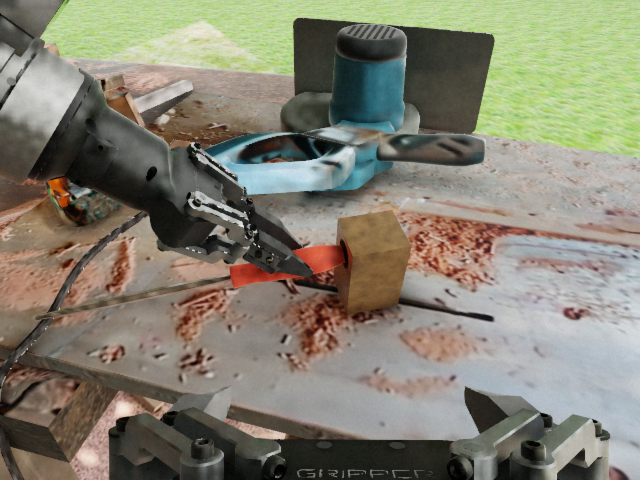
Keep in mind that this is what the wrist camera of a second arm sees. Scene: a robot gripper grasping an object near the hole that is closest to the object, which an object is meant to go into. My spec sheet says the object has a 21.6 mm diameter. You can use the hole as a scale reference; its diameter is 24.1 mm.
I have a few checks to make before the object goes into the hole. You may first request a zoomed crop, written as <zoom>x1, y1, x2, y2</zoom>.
<zoom>290, 220, 390, 320</zoom>
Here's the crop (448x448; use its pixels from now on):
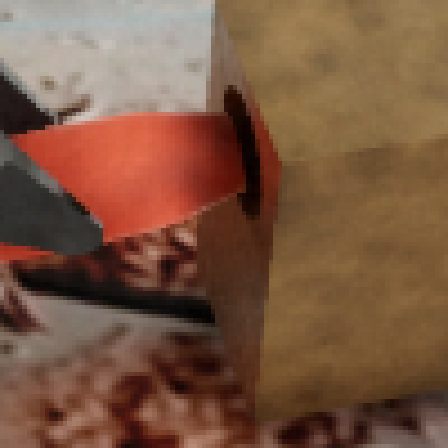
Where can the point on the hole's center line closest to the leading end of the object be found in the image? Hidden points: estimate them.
[235, 153]
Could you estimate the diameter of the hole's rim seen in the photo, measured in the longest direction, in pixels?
138
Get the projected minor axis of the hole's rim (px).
32
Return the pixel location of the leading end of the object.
[235, 152]
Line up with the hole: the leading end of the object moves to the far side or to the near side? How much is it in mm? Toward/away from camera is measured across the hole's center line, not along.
Can't tell exactly from this view: probably between 12.0 mm to the near side and 2.0 mm to the far side. I'd look again from closer, or from another side.
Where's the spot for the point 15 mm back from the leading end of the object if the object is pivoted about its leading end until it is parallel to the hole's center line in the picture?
[153, 166]
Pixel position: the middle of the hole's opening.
[241, 152]
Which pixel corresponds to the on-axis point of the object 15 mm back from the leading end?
[152, 169]
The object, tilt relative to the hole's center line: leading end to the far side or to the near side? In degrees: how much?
6 deg to the near side
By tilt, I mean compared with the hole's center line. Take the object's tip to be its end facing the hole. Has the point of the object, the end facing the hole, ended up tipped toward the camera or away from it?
Toward the camera
